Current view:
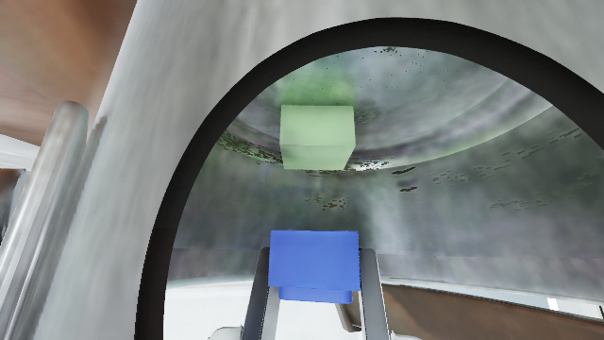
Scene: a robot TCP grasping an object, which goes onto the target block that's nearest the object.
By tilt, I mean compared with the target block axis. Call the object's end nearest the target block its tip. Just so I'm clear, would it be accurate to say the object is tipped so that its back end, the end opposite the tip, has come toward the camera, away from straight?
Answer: No
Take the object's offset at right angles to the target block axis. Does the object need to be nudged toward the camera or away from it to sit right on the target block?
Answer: Away from it
